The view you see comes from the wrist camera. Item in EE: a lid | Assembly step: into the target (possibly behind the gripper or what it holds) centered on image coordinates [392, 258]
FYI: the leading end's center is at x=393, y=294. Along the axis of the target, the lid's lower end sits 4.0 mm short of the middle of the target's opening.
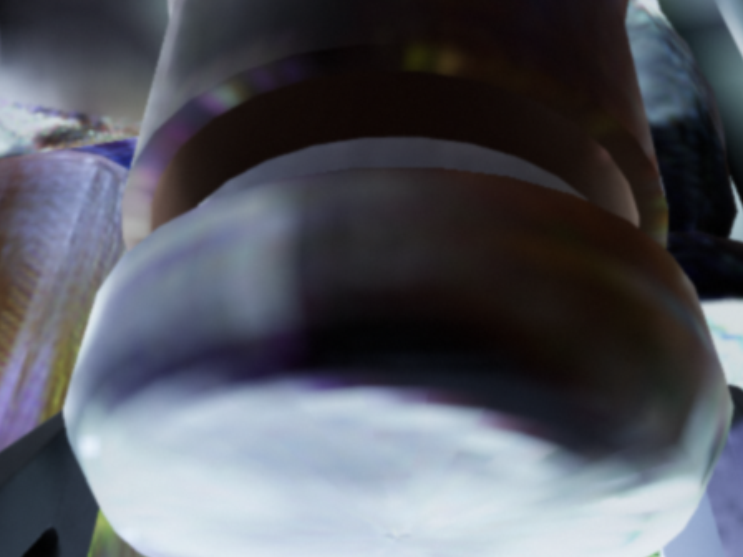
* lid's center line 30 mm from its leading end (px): x=396, y=502
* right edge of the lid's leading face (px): x=615, y=294
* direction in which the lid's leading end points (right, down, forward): [0.00, -0.68, 0.73]
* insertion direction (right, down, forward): [0.03, -0.67, 0.74]
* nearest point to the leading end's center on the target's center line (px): x=391, y=279
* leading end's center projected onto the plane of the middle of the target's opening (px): x=393, y=273

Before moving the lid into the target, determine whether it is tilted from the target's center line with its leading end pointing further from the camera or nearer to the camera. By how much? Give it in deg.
nearer, 1°

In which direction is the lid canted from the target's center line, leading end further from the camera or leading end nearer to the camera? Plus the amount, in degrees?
nearer, 1°

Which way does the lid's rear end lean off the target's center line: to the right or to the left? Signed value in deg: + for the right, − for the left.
1

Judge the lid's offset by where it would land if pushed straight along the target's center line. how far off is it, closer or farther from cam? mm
farther, 4 mm

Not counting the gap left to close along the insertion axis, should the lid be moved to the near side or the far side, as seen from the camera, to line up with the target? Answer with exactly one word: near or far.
near
